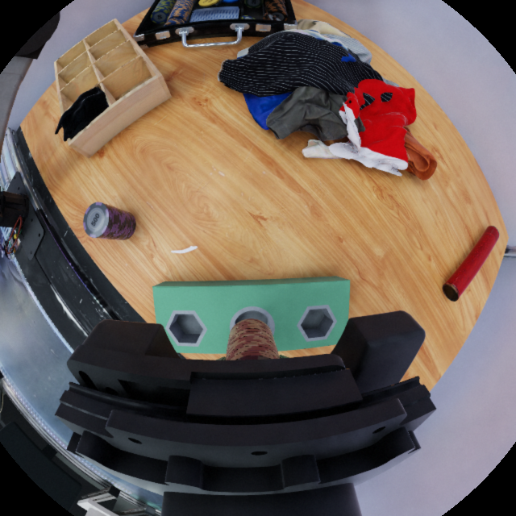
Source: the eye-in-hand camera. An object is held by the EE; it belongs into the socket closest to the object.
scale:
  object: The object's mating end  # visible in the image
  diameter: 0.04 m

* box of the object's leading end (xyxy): [228, 318, 272, 357]
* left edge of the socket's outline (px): x=233, y=330
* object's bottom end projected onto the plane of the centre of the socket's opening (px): x=249, y=323
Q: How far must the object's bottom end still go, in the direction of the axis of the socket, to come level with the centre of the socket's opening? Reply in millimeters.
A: Hard to tell from this far: about 22 to 48 mm. A closer look would settle it.
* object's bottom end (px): x=250, y=338
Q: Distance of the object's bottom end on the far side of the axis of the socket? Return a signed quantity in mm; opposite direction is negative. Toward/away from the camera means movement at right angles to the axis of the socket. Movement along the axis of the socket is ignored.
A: -5.9
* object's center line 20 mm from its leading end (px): x=251, y=348
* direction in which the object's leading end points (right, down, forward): [-0.06, -0.06, 1.00]
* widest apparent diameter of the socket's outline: 37 px
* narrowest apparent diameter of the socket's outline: 34 px
